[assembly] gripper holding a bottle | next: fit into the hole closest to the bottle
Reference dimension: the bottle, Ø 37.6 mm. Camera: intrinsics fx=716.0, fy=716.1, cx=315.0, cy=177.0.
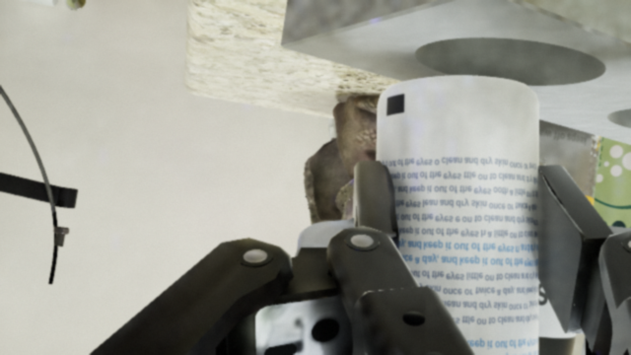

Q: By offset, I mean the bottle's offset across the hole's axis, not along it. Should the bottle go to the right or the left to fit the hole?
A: It should go to the right.
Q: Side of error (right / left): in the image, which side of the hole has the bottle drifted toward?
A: Left
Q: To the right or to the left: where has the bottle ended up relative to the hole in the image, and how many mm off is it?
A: To the left, 10.4 mm
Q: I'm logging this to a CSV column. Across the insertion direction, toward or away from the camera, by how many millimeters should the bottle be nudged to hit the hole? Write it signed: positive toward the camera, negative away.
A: 12.3
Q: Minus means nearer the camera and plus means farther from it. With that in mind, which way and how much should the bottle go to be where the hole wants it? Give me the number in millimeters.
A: -12.3 mm
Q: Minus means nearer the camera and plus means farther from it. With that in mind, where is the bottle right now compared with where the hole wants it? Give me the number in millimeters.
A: +12.3 mm
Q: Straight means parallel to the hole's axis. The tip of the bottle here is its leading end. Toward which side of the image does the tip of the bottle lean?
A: Left
